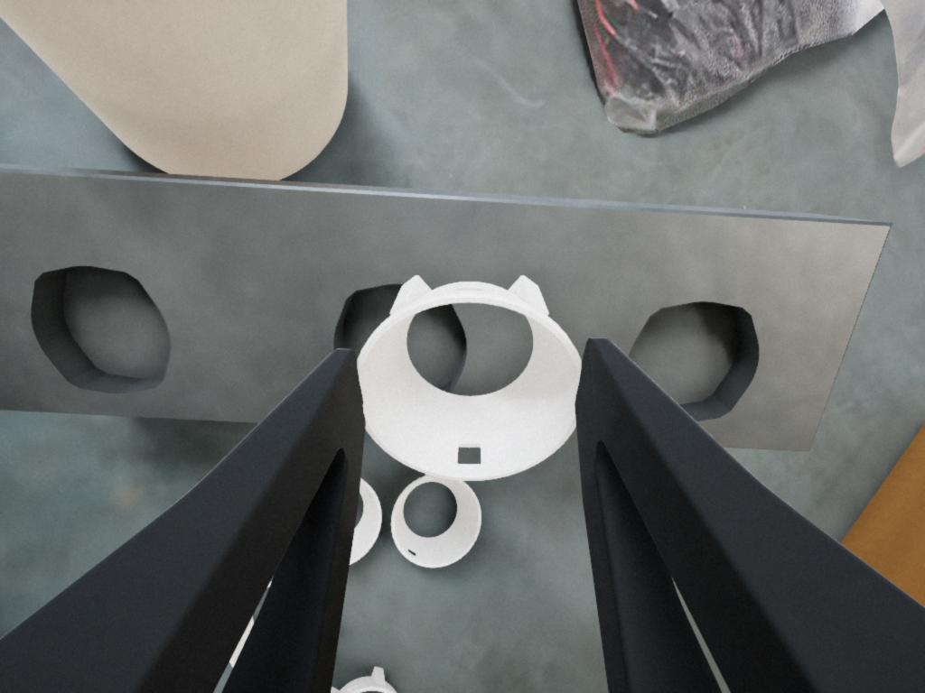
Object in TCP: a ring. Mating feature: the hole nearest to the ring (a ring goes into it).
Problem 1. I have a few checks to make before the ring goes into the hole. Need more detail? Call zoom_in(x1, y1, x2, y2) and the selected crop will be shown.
zoom_in(220, 70, 720, 570)
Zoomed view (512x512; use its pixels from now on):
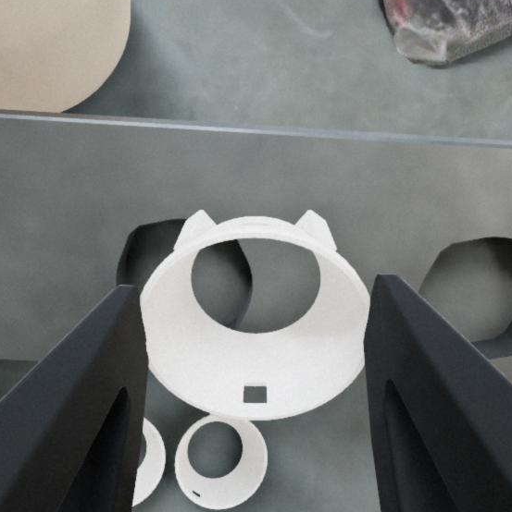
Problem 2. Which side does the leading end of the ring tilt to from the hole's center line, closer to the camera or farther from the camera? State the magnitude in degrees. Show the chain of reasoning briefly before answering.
If it were straight, the ring would be seen about 20° from end-on
It's seen about 31° from end-on
Its rear end leans 31 - 20 = 11° farther from the camera, so its leading end points closer to the camera
Answer: 11 degrees closer
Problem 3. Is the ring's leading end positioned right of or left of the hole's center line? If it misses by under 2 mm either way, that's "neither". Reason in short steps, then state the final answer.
Leading end at (255, 281), hole at (184, 285)
Gap along the axis ≈ 29.6 mm
Pushed straight in, it lands at (253, 241)
Its miss has a component of 60.1 px right
Scale that way ≈ 3.94 px/mm
Offset = 60.1 / 3.94 = 15.3 mm
Answer: Right
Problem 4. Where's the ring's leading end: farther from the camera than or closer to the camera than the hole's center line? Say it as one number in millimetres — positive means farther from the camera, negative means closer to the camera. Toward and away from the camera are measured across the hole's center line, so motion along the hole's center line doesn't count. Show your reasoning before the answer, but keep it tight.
Leading end at (255, 281), hole at (184, 285)
Gap along the axis ≈ 29.6 mm
Pushed straight in, it lands at (253, 241)
Its miss has a component of 56.5 px closer to the camera
Scale that way ≈ 3.73 px/mm
Offset = 56.5 / 3.73 = 15.1 mm
Answer: -15.1
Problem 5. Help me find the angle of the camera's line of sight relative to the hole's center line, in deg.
22
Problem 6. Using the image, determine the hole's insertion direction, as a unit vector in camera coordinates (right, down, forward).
[0.00, -0.35, 0.94]
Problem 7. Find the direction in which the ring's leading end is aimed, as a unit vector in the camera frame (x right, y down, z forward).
[0.02, -0.52, 0.85]
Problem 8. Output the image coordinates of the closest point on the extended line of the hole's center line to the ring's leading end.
(166, 337)
